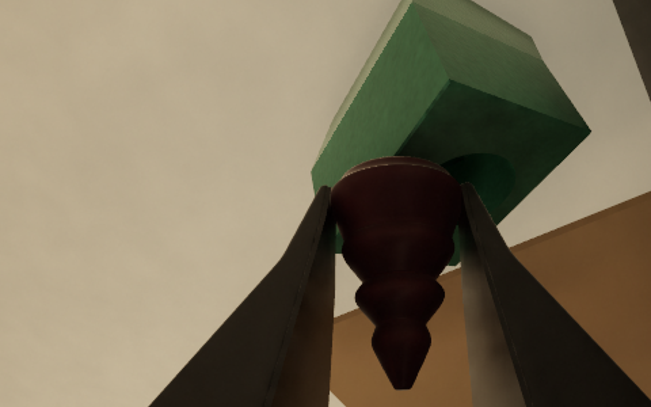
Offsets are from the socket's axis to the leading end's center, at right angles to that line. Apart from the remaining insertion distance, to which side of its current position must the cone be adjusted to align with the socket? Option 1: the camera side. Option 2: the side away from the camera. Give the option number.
2
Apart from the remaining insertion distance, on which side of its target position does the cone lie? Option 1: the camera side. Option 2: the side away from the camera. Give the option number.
1
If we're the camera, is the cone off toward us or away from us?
toward us
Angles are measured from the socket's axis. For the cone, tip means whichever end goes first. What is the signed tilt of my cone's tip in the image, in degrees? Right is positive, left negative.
14°
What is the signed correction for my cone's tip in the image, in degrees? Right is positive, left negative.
-14°
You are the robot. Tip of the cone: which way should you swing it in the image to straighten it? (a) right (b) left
b
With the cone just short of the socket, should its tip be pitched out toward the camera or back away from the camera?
Back away from the camera
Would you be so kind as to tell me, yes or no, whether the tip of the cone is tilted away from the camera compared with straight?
No
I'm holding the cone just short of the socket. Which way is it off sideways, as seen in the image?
Left.
